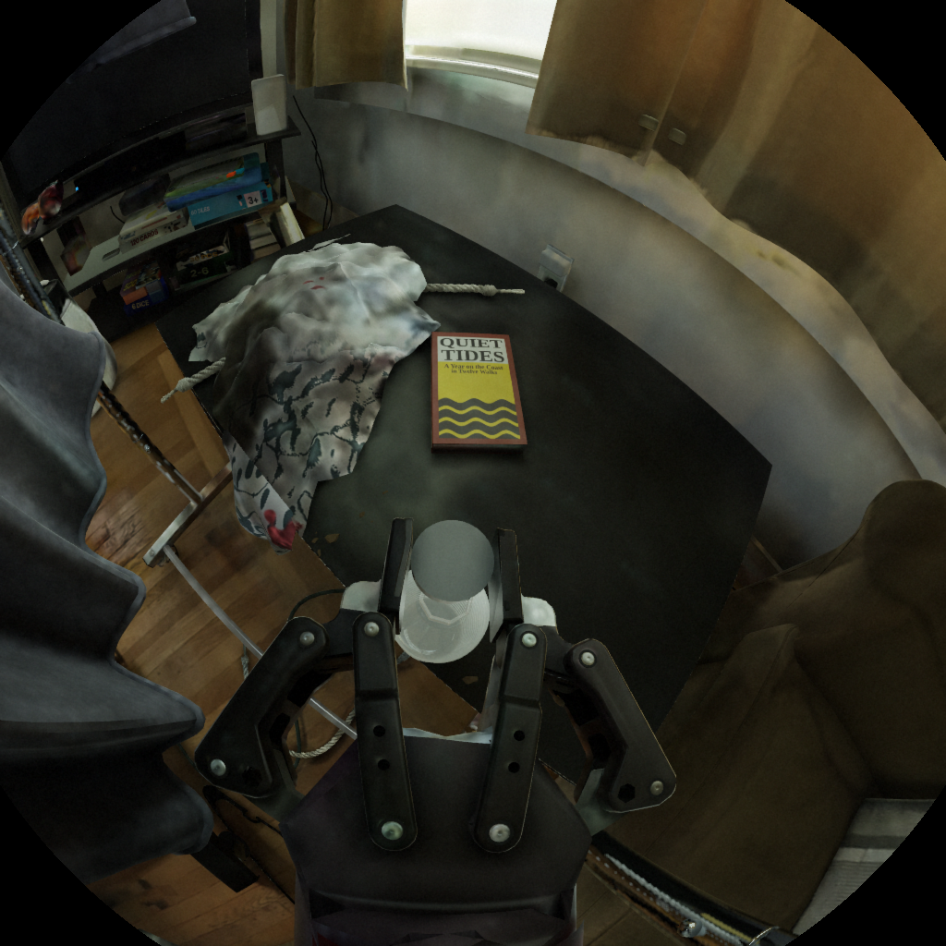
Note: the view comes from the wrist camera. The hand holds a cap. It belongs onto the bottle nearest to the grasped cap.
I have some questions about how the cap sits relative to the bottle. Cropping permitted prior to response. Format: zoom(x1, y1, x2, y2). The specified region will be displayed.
zoom(370, 510, 520, 660)
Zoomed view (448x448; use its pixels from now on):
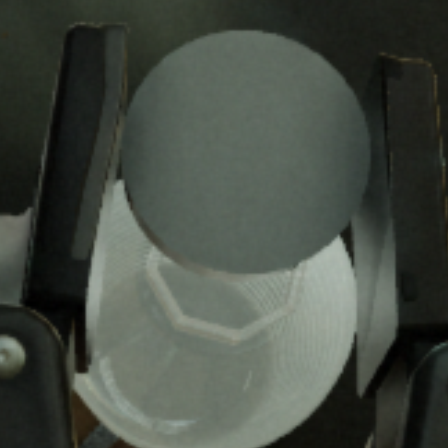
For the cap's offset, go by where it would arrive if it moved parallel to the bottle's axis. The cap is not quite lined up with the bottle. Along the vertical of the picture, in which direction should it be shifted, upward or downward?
Downward
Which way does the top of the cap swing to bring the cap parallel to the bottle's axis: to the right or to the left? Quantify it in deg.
Right, 0.4°
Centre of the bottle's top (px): (228, 259)
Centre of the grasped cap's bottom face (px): (238, 167)
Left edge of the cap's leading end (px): (121, 161)
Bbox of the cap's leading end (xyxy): [122, 56, 352, 282]
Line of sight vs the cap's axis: 11.3°
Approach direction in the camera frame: [-0.15, 0.46, 0.88]
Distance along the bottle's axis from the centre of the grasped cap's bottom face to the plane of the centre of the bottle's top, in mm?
Unclear when looking along the axis: about 23 to 42 mm. A look from the side would settle it.
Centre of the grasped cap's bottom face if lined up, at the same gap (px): (248, 221)
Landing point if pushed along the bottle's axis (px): (220, 213)
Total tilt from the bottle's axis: 3.9°
